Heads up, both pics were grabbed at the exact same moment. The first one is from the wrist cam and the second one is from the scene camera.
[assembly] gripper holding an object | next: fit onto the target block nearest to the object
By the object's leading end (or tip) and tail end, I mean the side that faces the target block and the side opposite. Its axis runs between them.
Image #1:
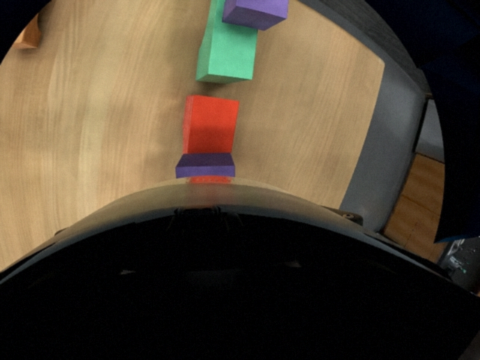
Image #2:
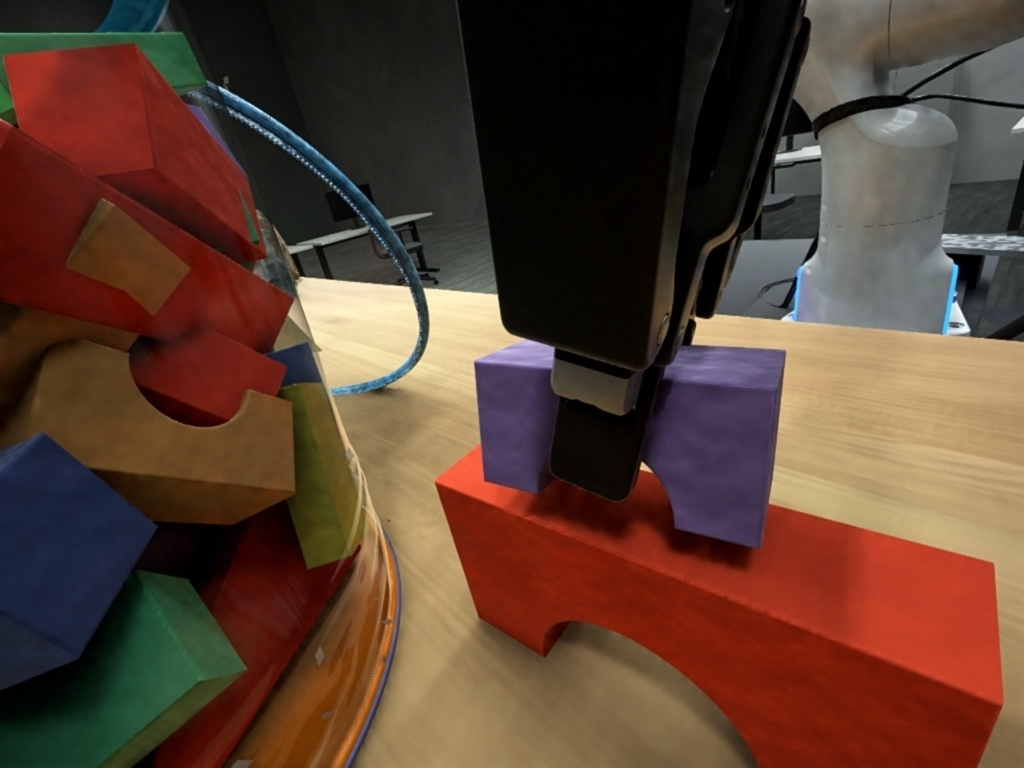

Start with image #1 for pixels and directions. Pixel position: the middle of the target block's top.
(205, 186)

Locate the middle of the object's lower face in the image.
(208, 197)

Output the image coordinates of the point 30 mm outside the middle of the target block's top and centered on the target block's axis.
(212, 202)

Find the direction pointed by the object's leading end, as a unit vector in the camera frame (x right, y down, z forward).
[-0.11, -0.33, 0.94]

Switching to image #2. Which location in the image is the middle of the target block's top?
(644, 511)

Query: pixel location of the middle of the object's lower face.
(623, 480)

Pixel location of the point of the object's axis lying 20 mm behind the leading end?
(624, 416)

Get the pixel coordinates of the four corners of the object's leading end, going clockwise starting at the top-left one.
(483, 482), (540, 437), (772, 478), (760, 550)

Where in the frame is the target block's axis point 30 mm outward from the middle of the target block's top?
(636, 425)

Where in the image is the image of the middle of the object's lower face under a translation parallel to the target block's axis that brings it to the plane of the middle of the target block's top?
(626, 508)

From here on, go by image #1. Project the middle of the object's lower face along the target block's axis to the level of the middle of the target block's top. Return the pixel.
(206, 192)

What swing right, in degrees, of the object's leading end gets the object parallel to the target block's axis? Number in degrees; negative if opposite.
-10

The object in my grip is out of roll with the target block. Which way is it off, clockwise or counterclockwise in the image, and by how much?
Counterclockwise, by 9°.

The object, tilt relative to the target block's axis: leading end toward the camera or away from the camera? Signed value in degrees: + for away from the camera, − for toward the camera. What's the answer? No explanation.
6

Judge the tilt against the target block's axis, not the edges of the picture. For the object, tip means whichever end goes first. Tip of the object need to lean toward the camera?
Yes

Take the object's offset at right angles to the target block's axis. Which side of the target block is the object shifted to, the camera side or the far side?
The far side, 5 mm.

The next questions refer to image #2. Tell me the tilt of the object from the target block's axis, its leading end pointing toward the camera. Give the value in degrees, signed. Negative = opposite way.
10

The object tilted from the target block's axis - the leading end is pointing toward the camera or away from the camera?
Toward
